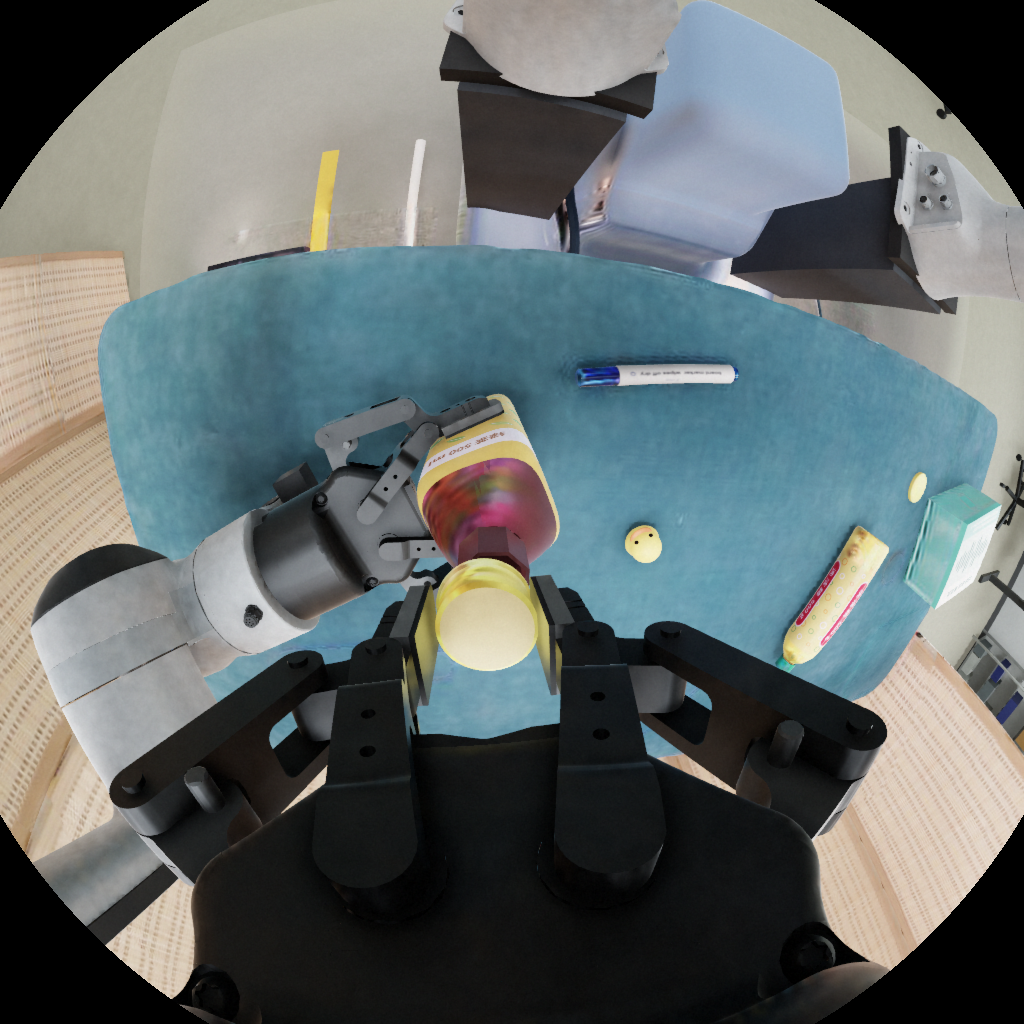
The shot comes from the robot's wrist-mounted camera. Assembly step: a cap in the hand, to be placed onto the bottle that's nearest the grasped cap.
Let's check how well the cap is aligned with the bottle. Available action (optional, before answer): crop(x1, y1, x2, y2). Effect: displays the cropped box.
crop(410, 530, 570, 690)
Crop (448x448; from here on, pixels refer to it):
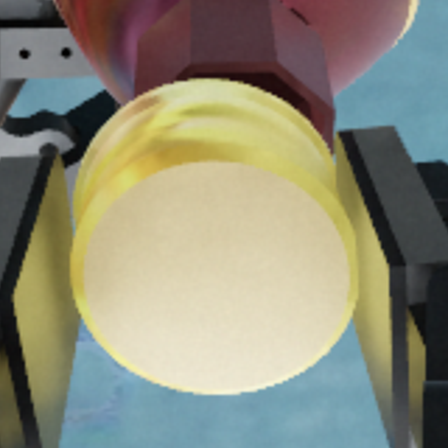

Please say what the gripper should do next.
Swing the cap's rear end 17° away from the camera, pivoting on its leading end. Move the cap 3.7 mm right and 3.0 mm towards the camera. Then guide it straight on.
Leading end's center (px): (207, 203)
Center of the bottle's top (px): (233, 147)
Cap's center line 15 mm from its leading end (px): (210, 252)
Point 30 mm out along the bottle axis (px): (245, 308)
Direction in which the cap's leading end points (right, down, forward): [-0.08, -0.16, 0.98]
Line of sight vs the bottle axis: 36°
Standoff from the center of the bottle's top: 7.5 mm
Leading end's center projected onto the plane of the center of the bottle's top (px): (206, 167)
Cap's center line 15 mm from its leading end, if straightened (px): (210, 284)
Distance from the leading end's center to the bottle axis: 4.8 mm
